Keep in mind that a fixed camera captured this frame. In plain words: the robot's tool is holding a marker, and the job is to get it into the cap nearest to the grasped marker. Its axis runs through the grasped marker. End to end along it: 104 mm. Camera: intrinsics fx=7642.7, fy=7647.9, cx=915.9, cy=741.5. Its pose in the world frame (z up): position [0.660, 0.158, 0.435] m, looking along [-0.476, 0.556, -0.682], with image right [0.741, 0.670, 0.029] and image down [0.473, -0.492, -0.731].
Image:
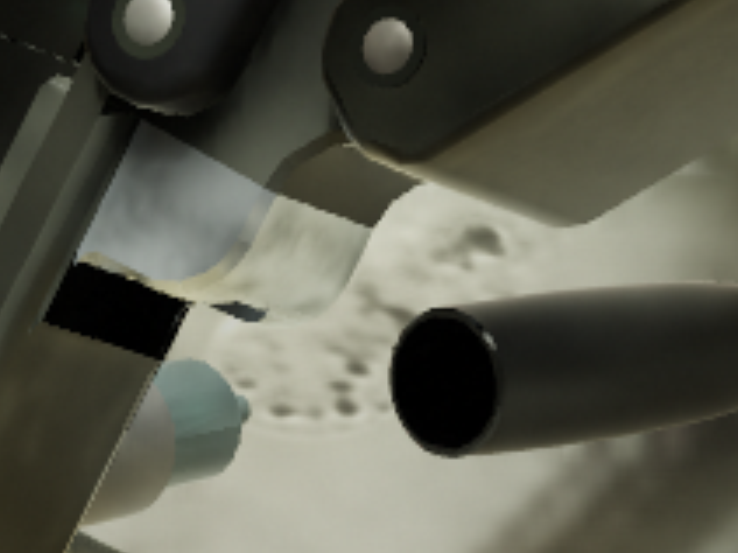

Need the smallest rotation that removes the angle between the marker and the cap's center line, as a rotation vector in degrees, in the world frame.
[0, -2, -4]
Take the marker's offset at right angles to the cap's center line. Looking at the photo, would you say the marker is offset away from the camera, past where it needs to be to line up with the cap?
No
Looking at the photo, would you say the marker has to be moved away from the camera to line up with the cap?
Yes
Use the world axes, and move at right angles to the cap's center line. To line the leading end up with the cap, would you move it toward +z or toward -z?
-z
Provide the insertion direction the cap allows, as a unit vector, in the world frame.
[0.00, 0.90, -0.44]
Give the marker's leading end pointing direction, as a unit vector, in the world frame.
[-0.08, 0.90, -0.43]
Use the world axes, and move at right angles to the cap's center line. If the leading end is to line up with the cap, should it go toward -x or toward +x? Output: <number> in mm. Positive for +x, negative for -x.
-4
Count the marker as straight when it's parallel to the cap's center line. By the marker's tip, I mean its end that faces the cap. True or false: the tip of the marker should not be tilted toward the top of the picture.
True
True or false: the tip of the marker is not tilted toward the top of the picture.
False
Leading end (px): (244, 408)
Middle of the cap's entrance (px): (444, 383)
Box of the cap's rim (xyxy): [393, 316, 495, 449]
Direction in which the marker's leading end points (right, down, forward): [0.53, -0.17, 0.83]
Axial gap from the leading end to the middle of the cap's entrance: 30 mm
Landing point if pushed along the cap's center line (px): (494, 375)
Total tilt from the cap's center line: 5°
